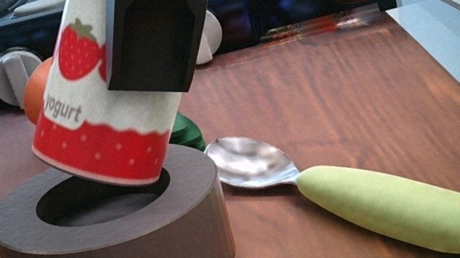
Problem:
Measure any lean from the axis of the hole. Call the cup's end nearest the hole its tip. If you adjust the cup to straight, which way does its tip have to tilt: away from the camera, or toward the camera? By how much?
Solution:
Away from the camera, 5 degrees
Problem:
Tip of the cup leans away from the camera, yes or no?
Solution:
No
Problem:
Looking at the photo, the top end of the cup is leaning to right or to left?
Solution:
right
